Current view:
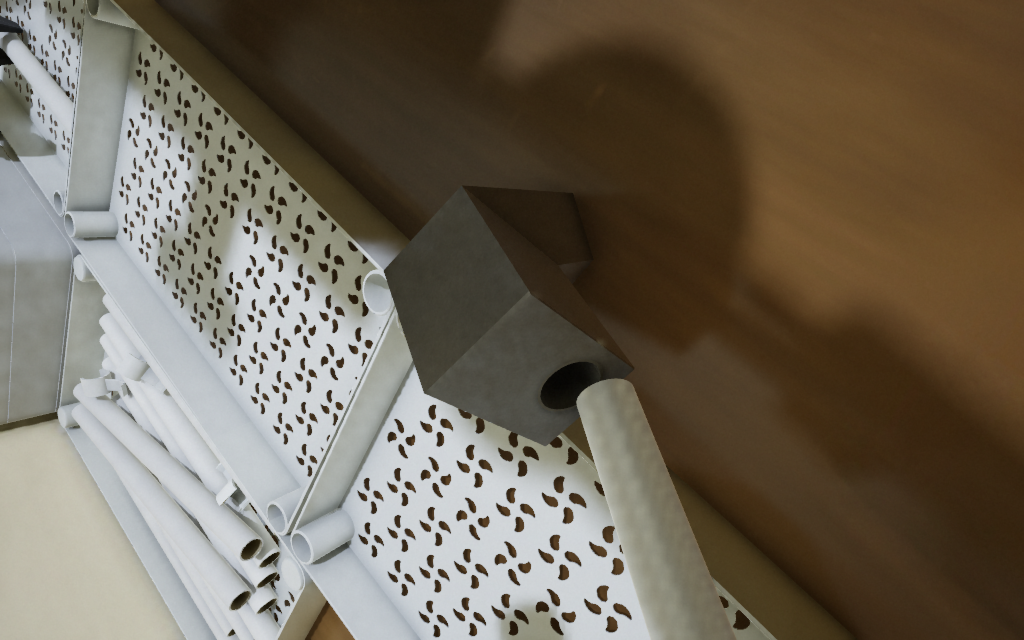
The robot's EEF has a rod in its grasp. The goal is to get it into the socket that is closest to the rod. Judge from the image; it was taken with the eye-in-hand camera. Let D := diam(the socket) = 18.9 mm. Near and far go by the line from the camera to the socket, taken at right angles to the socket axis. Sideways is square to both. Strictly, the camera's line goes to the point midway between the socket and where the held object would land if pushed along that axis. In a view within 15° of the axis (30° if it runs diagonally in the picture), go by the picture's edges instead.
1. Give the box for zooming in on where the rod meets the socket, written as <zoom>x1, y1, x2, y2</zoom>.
<zoom>540, 310, 870, 640</zoom>
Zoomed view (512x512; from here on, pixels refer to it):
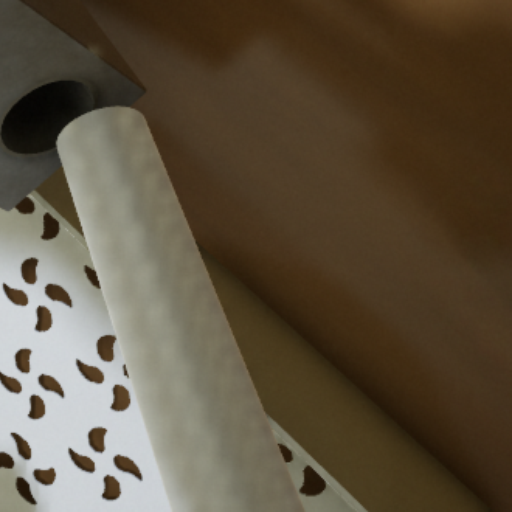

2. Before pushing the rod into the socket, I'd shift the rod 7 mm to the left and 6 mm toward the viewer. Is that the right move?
Not yet. Swing the rod's rear end 12° to the right, pivoting on its leading end. Then make that move, and push it straight in.
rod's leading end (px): x=101, y=134
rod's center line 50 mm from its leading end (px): x=201, y=411
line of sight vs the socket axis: 54°
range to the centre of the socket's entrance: 16.1 cm
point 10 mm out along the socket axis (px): x=71, y=157
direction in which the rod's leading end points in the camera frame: [-0.18, -0.73, 0.66]
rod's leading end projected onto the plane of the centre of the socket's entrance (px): x=89, y=116
